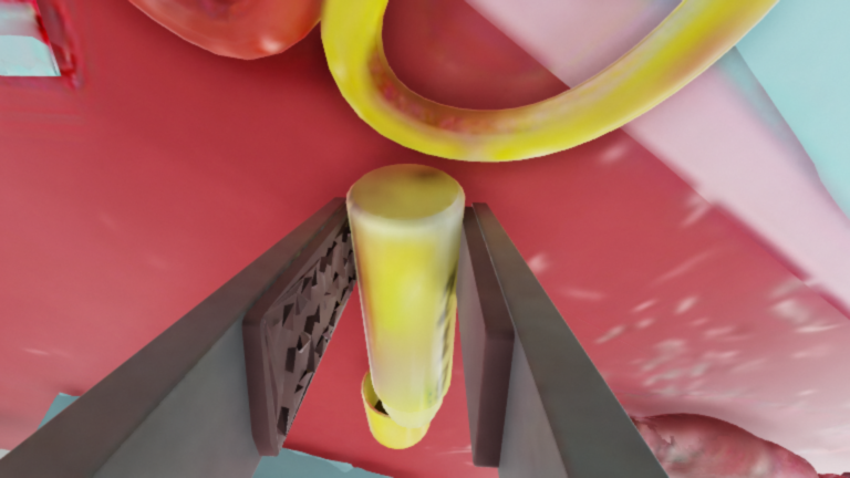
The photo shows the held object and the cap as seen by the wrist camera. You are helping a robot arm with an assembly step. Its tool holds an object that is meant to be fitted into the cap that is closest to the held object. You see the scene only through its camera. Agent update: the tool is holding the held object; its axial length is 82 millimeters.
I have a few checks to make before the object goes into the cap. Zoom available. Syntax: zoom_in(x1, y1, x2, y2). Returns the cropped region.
zoom_in(280, 188, 570, 478)
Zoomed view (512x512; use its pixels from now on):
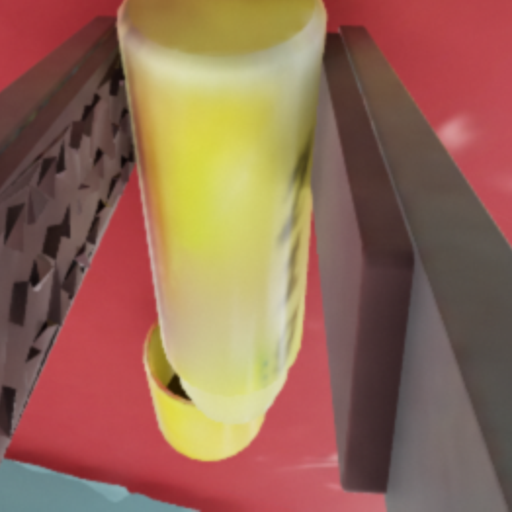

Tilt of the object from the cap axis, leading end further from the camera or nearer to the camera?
nearer

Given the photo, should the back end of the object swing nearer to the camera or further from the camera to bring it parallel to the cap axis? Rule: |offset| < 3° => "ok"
nearer

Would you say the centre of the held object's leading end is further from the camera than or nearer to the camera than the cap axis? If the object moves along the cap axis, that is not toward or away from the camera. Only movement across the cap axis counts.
nearer

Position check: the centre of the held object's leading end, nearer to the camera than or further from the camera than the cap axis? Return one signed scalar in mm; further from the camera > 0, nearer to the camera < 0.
-7.4

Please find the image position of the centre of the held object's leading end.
(233, 378)

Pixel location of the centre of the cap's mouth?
(205, 348)

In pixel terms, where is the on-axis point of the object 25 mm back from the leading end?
(231, 299)

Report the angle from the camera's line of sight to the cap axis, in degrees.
28°

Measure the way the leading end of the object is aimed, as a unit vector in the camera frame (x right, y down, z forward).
[0.00, 0.78, 0.62]

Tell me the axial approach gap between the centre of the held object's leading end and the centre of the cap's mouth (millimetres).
1.3 mm

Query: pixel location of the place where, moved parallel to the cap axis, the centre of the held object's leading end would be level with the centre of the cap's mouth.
(233, 382)

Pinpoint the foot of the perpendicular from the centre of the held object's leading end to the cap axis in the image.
(205, 344)
